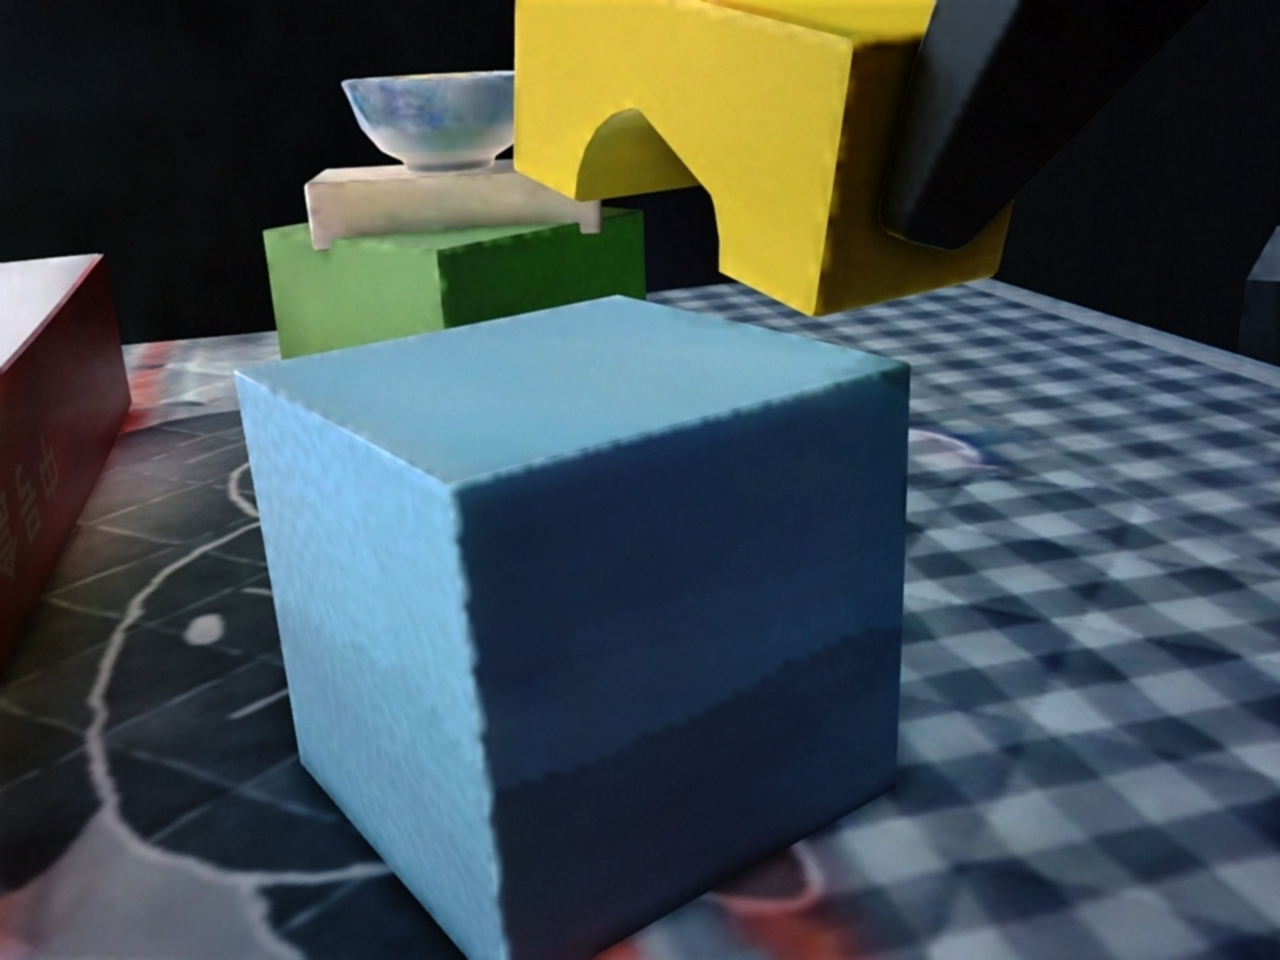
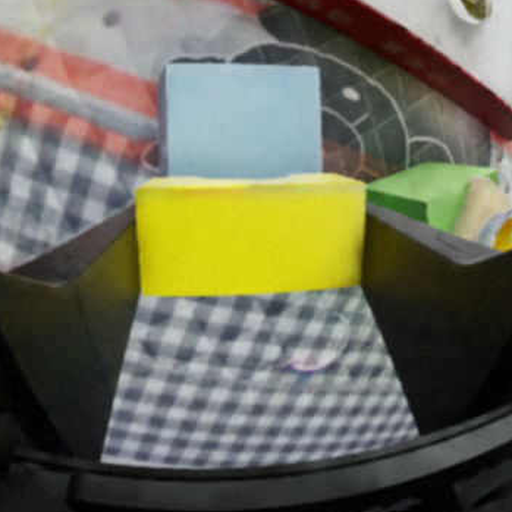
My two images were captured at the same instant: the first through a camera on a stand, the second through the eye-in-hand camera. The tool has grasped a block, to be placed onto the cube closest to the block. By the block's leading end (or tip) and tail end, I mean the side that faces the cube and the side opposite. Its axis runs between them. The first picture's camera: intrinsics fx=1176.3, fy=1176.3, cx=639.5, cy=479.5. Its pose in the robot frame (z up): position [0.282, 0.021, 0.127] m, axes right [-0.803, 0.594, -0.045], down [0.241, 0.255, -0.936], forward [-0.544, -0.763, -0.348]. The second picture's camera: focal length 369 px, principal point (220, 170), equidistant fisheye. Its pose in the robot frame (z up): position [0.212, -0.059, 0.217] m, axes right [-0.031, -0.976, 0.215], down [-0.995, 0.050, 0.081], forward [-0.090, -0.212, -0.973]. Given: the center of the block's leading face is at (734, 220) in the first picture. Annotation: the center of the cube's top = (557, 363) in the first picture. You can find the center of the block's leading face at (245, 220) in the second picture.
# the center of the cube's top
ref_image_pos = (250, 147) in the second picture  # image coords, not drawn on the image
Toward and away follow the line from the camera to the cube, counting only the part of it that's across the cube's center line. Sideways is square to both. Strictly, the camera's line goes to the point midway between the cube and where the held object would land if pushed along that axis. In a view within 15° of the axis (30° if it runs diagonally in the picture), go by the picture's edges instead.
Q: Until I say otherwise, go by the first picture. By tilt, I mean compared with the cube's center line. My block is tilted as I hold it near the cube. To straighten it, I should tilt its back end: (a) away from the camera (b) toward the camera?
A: a
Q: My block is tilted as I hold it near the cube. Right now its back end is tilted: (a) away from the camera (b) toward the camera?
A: b
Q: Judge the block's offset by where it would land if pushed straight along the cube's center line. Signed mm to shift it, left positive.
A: 22 mm
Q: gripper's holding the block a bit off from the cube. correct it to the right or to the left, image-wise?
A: to the left
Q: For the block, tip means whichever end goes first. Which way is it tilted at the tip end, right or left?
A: left
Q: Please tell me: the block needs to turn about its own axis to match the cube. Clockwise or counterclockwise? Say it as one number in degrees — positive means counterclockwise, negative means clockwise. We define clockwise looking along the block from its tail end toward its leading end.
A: +1
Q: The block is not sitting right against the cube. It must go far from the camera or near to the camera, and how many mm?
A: Near to the camera, by 8 mm.
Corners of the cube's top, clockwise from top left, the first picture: (228, 366), (618, 292), (914, 360), (448, 488)
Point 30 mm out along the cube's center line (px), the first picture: (538, 105)
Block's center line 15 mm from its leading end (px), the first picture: (747, 95)
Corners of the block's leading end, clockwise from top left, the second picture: (151, 177), (334, 172), (331, 257), (156, 264)
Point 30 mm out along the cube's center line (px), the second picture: (281, 149)
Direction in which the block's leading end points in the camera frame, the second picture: [-0.02, -0.08, 1.00]
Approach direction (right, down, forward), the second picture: [-0.22, -0.08, 0.97]
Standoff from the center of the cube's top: 15 mm
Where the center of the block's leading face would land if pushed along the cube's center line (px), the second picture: (233, 211)
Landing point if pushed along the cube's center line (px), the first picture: (736, 339)
